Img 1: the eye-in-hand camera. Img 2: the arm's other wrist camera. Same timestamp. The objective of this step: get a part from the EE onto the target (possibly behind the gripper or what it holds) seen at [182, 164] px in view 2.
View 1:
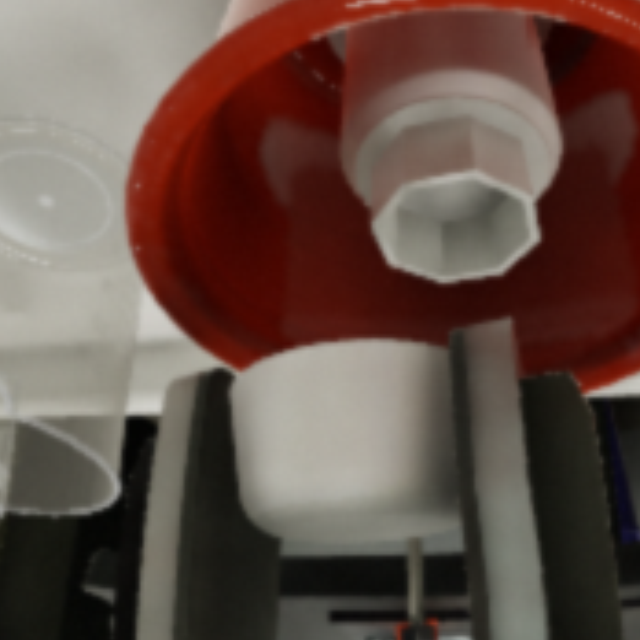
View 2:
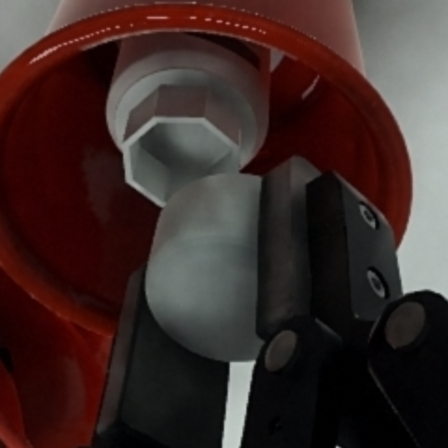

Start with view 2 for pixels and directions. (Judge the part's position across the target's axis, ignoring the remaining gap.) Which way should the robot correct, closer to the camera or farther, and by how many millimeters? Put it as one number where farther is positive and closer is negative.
+5 mm
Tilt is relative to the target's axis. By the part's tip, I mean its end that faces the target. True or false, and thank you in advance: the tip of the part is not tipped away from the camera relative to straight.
False
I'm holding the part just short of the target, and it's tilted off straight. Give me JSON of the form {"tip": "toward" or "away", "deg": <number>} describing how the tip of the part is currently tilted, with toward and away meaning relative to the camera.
{"tip": "away", "deg": 4}
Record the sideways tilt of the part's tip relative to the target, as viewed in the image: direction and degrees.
Right, 7°
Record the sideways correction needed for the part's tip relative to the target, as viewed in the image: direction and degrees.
Left, 7°
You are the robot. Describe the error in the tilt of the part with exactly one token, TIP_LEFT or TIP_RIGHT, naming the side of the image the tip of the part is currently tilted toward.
TIP_RIGHT
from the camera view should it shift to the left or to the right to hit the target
to the left
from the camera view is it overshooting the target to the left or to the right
to the right
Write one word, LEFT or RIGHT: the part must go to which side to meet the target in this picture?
LEFT
